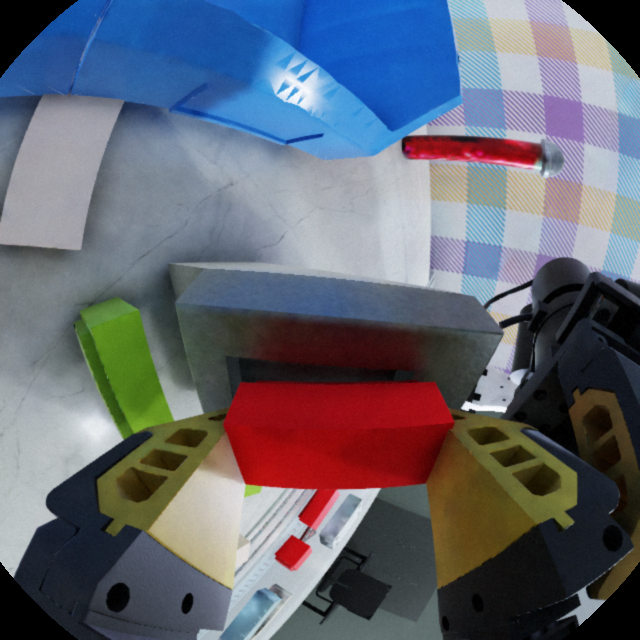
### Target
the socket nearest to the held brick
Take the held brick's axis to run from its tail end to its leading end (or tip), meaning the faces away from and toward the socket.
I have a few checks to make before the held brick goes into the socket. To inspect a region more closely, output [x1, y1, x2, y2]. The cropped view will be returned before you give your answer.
[130, 260, 510, 640]
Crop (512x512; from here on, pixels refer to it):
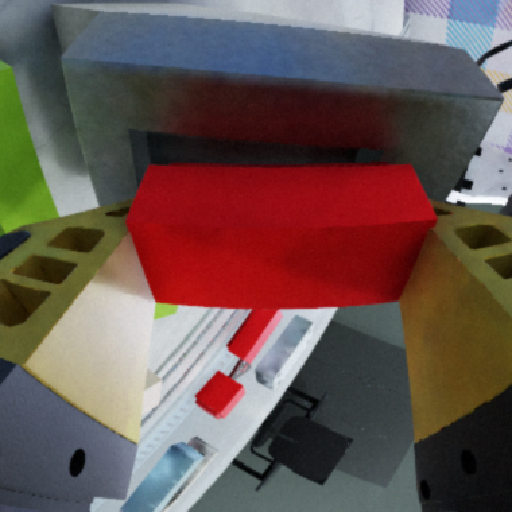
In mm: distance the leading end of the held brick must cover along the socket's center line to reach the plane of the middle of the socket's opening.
4 mm
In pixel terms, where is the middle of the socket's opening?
(252, 184)
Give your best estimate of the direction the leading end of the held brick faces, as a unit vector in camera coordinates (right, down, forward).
[0.03, -0.42, 0.91]
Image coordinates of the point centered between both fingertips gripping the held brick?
(277, 216)
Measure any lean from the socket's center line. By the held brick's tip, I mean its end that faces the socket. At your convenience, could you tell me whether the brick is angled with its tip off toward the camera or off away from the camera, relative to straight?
Away
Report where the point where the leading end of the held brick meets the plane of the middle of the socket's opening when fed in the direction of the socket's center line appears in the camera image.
(279, 191)
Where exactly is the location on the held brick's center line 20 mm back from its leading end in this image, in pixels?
(281, 261)
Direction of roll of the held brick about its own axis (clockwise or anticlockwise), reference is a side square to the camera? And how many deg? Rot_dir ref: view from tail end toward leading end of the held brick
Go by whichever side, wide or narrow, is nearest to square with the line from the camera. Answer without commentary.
Clockwise, 2.7°
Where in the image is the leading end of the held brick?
(279, 202)
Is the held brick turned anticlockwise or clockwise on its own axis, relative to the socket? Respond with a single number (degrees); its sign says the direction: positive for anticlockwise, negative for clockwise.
6.7
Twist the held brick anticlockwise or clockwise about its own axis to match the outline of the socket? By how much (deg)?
Clockwise, 6.7°
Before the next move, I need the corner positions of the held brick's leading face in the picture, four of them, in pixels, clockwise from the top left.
(164, 160), (394, 160), (376, 231), (178, 231)
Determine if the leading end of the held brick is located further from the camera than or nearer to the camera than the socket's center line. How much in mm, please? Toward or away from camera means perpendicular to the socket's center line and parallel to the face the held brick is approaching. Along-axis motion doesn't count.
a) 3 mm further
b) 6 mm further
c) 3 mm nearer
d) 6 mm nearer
a
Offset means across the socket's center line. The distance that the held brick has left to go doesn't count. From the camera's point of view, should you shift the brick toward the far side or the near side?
The near side
